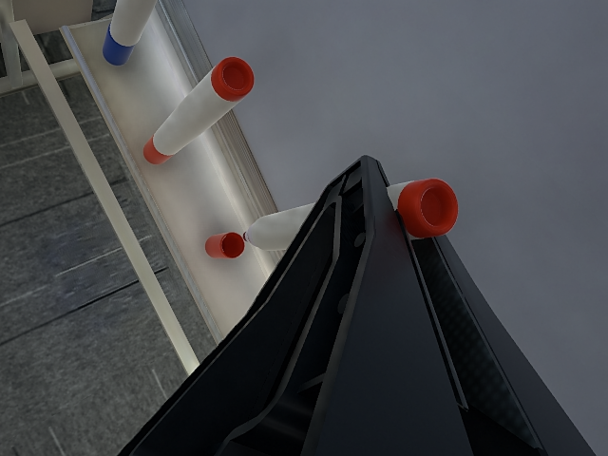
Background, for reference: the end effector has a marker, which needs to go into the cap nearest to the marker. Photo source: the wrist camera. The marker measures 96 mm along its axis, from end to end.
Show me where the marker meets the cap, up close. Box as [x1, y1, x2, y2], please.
[160, 170, 280, 290]
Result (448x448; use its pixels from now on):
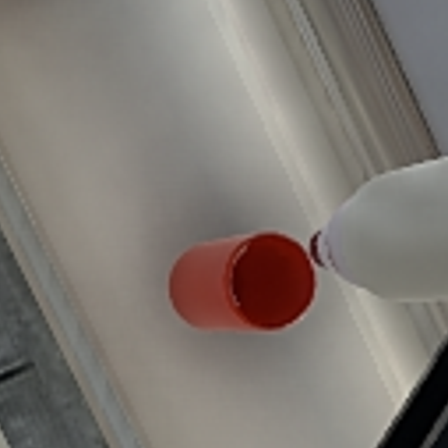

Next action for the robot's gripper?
Move the marker 2.7 mm toward the bottom of the picture and 5.5 mm further from the camera. Then push it straight in.

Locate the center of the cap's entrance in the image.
[271, 281]

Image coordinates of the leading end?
[317, 250]

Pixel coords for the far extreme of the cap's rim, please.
[310, 277]

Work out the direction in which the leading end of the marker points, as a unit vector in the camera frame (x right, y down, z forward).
[-0.45, 0.07, 0.89]

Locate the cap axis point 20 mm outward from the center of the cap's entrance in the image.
[336, 276]

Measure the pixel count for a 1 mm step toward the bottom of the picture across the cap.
9.3

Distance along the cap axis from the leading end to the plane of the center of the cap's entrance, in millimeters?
30.3 mm

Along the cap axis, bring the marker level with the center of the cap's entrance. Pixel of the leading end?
[219, 260]
